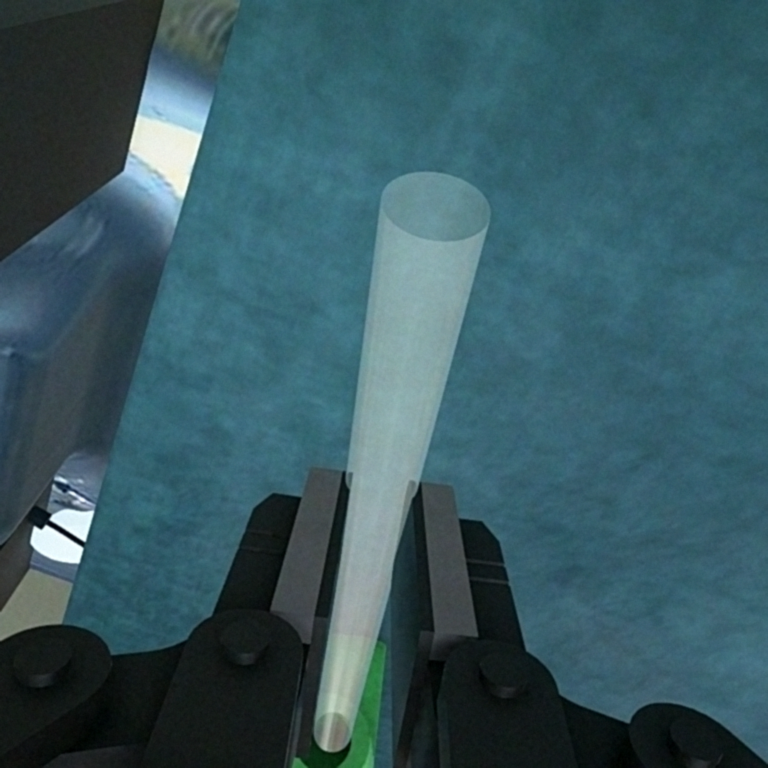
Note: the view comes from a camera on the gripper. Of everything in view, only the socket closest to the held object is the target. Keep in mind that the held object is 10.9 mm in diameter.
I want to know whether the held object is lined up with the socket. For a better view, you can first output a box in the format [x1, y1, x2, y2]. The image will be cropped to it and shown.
[250, 638, 380, 768]
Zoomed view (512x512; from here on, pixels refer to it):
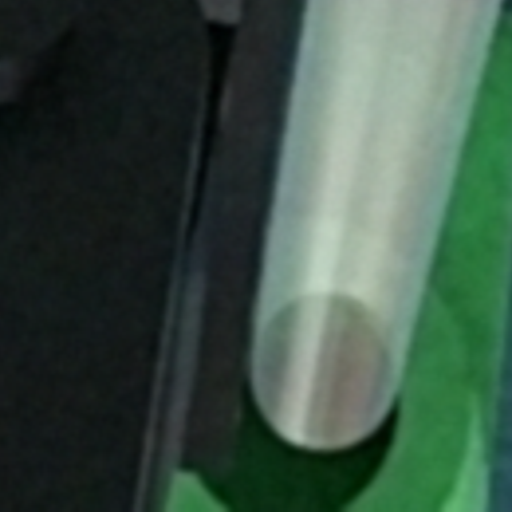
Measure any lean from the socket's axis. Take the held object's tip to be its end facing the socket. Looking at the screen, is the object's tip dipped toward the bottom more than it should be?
Yes
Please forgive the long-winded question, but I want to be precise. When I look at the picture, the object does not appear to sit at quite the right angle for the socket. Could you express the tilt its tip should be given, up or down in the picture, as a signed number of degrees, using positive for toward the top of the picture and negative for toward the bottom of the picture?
+2°
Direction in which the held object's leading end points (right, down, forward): [-0.11, 0.63, 0.77]
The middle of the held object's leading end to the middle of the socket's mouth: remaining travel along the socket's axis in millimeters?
Hard to tell when looking along the axis: roughly 0 to 20 mm. A look from the side would settle it.
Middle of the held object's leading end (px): (325, 369)
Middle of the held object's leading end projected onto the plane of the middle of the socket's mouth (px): (330, 382)
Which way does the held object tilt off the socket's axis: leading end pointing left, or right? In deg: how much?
Left, 7°
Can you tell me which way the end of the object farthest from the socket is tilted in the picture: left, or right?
Right
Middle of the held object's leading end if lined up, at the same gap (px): (284, 392)
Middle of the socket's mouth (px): (289, 405)
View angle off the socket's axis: 13°
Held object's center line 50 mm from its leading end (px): (369, 145)
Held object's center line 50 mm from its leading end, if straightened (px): (262, 178)
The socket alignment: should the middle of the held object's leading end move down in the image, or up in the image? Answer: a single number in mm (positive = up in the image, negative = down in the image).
-1.6
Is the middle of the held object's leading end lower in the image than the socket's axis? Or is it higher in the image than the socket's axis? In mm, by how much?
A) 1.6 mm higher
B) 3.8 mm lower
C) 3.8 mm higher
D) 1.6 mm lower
A
